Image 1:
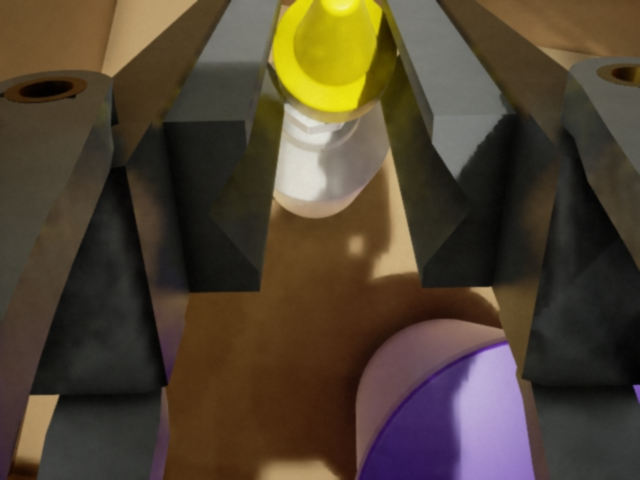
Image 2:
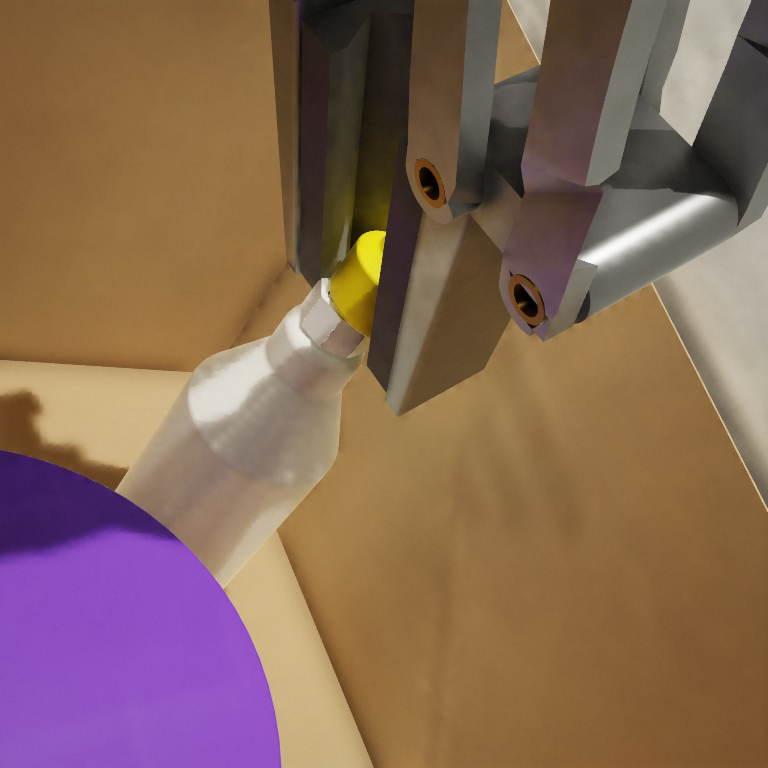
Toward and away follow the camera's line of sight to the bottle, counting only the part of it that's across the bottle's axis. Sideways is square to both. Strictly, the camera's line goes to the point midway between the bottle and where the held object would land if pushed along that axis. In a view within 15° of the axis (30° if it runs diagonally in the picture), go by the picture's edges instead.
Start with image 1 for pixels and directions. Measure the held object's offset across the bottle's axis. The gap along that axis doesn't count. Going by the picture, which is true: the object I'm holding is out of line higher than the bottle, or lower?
higher
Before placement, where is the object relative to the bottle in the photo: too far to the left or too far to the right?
It's too far to the right.
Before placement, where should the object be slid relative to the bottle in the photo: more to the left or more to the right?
It should be slid more to the left.
